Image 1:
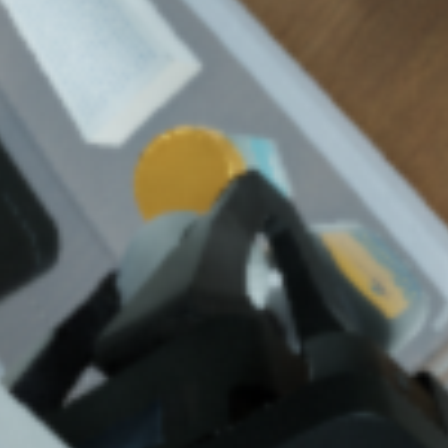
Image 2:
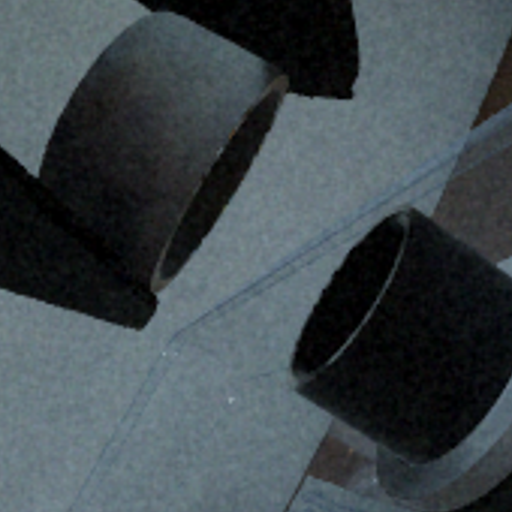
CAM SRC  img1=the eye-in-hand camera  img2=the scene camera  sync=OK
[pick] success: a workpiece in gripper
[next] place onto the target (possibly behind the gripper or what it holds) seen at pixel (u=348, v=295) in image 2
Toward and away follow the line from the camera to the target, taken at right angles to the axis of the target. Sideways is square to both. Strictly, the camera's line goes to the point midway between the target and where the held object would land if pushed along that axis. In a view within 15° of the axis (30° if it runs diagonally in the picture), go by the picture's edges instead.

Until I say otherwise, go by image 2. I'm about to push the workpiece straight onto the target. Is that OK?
Not yet. Tilt the workpiece's tail end 11° to the near side, pivoting on its leading end. Move the workpiece 3 mm toward the bottom of the picture and 15 mm to the near side. Then push it straight on.
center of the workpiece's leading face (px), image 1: [210, 282]
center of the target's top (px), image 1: [248, 335]
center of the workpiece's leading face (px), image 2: [221, 185]
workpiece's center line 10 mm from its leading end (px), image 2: [149, 142]
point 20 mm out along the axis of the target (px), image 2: [178, 187]
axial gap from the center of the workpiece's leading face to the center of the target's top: 16 mm
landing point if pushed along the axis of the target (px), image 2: [334, 258]
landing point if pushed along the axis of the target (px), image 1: [238, 276]
